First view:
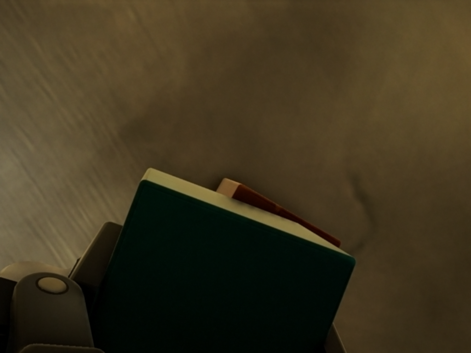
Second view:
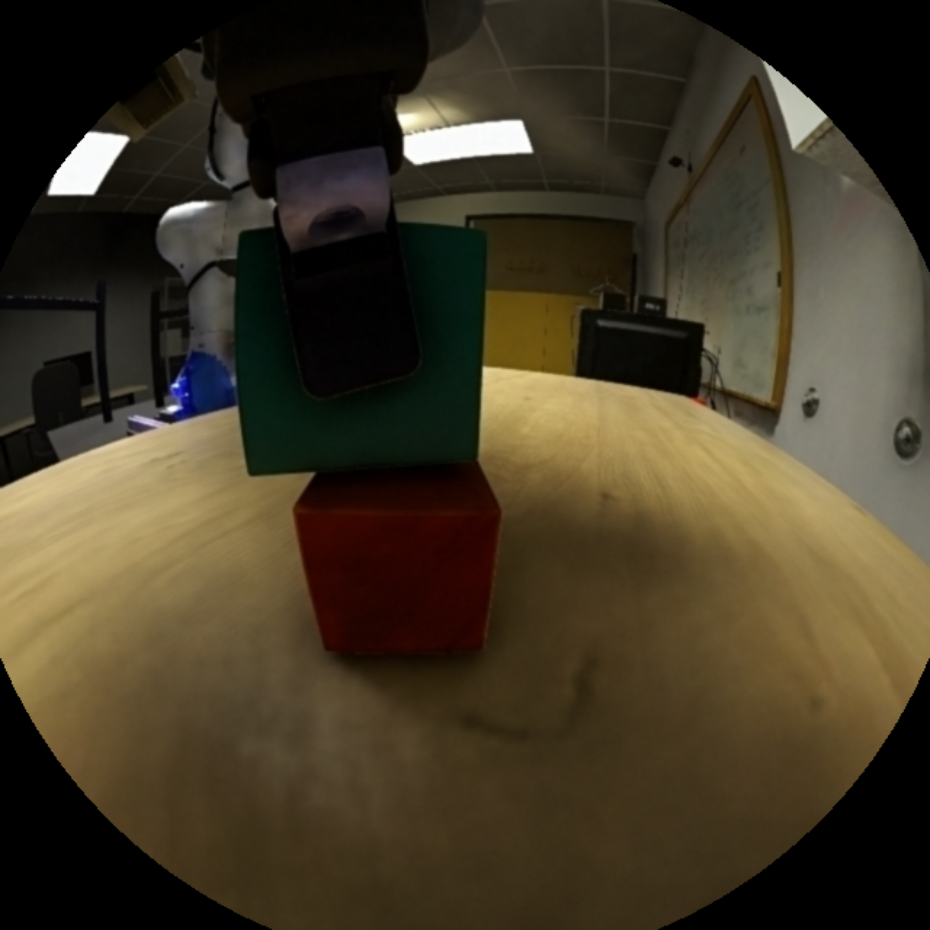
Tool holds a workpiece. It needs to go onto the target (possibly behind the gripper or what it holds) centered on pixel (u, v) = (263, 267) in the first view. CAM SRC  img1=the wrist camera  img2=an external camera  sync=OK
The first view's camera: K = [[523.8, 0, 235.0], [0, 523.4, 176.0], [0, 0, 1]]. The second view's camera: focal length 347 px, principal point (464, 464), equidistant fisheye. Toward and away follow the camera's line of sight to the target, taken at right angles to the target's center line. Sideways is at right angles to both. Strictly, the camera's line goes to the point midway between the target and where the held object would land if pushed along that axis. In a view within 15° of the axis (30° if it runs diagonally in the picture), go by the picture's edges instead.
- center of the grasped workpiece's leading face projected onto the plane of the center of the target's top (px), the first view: (196, 271)
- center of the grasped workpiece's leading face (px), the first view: (196, 272)

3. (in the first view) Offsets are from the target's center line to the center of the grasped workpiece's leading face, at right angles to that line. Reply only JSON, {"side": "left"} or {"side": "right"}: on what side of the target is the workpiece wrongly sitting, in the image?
{"side": "left"}

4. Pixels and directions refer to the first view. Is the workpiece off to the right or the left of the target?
It's off to the left.
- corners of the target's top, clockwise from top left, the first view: (240, 182), (344, 242), (284, 348), (177, 292)

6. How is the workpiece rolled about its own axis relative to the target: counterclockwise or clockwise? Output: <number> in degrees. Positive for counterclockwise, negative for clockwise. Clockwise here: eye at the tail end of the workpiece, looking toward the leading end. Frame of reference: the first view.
9

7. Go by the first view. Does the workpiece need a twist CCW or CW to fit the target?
It needs a 9° twist CW.
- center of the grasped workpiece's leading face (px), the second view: (362, 439)
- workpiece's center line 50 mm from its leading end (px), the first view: (209, 331)
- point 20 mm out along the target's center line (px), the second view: (399, 378)
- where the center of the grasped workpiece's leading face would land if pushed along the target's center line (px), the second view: (362, 444)
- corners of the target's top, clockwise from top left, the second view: (334, 442), (472, 443), (505, 508), (287, 507)
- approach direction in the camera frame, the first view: [-0.15, -0.06, 0.99]
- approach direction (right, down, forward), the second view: [-0.05, 0.94, 0.34]
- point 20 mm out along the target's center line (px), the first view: (277, 283)
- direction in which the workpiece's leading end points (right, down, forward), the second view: [-0.03, 0.94, 0.33]
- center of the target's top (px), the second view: (399, 468)

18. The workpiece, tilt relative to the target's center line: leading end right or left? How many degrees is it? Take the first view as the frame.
right, 2°

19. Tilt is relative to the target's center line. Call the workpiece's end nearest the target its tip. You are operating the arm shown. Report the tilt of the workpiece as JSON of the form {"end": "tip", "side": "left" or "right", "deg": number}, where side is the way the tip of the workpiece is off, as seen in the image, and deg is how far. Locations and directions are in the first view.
{"end": "tip", "side": "right", "deg": 2}

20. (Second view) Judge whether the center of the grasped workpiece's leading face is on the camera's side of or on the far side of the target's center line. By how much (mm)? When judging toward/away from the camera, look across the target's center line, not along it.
far side, 19.1 mm
